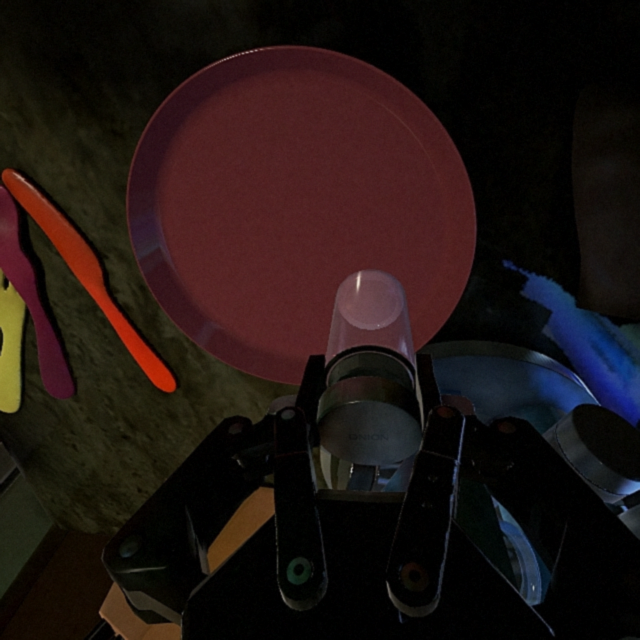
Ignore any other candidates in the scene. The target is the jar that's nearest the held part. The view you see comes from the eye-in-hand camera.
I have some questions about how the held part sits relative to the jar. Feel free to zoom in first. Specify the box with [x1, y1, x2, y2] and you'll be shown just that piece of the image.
[260, 330, 440, 510]
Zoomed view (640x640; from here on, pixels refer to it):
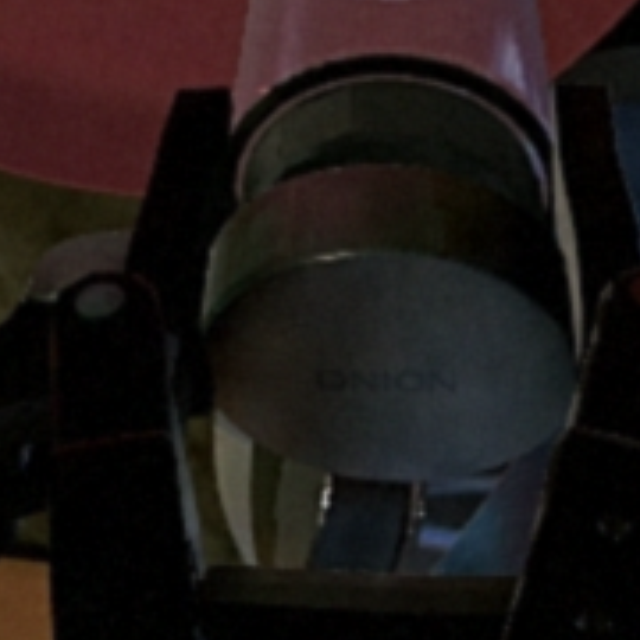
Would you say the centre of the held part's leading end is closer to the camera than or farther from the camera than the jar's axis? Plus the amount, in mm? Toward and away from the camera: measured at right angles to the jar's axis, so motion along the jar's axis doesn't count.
farther, 3 mm
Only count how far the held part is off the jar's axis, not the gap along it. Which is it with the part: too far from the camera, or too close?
Too far from the camera, 3 mm.
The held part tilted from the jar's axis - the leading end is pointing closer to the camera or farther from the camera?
closer
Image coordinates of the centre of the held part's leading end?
(386, 288)
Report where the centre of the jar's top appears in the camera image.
(388, 250)
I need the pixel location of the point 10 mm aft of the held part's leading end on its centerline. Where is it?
(385, 358)
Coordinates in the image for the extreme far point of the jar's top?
(387, 359)
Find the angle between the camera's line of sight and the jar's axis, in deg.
43.6 degrees
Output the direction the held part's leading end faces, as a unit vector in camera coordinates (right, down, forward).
[0.11, -0.62, 0.77]
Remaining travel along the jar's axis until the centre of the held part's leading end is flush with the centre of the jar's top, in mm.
3 mm
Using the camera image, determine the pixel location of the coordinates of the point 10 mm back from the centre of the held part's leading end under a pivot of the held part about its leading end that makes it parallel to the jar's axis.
(386, 352)
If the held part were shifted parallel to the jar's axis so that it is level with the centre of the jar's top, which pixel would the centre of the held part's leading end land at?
(386, 269)
